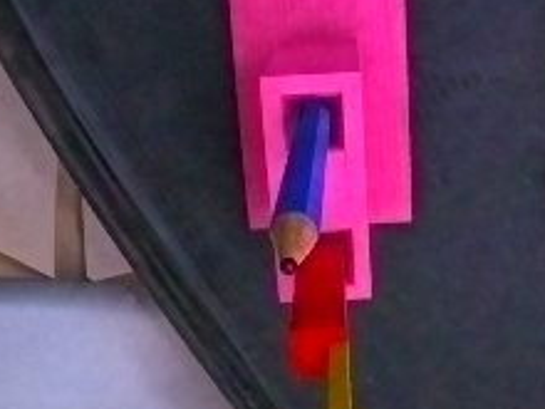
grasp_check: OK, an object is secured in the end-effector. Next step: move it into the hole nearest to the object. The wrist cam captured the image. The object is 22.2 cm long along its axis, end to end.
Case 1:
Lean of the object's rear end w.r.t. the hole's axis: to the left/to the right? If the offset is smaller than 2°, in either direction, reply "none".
none
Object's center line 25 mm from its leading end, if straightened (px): (319, 298)
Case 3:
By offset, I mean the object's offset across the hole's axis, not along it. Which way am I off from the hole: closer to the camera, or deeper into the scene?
Closer to the camera.
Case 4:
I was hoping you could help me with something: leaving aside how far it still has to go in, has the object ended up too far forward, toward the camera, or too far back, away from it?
forward
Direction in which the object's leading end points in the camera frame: [-0.03, -0.28, 0.96]
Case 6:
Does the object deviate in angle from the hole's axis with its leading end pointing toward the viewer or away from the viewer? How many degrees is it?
Away, 1°
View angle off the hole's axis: 25°
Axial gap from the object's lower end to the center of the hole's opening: 12 mm
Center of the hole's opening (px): (322, 259)
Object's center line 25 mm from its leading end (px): (321, 296)
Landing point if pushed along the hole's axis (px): (323, 250)
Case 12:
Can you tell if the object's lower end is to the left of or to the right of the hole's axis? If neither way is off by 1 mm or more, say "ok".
ok
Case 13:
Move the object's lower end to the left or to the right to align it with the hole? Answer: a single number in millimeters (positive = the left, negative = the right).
0
